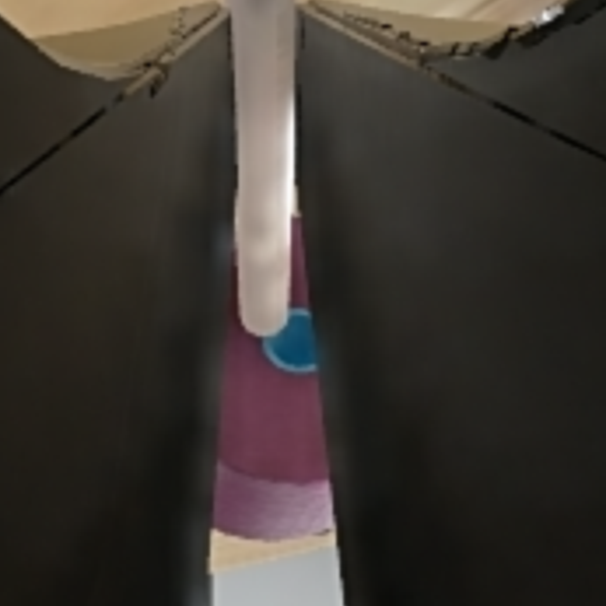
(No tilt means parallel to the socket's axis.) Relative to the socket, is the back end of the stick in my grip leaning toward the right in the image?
No
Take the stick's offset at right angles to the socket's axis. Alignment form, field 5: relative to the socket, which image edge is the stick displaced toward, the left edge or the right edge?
Left edge
